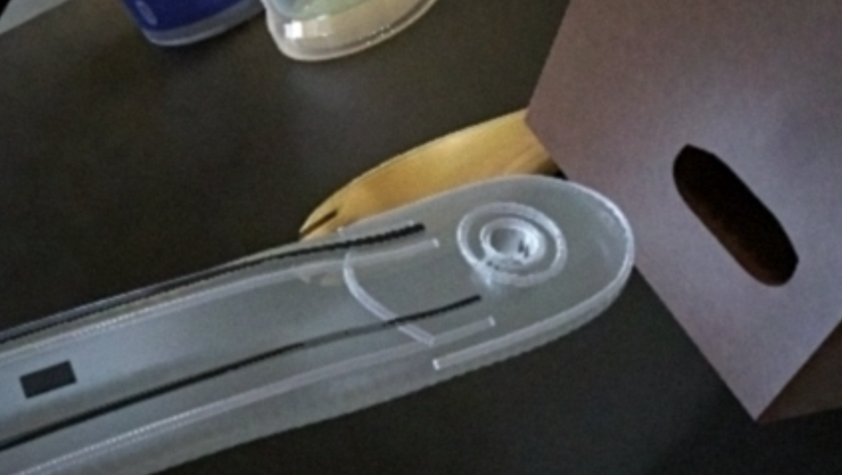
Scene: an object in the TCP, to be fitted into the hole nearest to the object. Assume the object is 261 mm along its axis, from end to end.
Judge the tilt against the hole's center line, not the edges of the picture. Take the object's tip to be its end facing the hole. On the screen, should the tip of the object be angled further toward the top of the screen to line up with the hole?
No
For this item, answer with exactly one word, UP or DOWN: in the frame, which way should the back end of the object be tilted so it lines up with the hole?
UP
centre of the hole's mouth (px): (730, 211)
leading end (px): (613, 217)
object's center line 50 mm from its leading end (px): (221, 364)
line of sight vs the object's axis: 51°
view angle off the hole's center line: 43°
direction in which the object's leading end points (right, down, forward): [0.85, -0.31, 0.43]
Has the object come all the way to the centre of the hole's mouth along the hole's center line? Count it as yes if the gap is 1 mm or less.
no
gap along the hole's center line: 20.2 mm
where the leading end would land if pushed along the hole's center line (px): (731, 212)
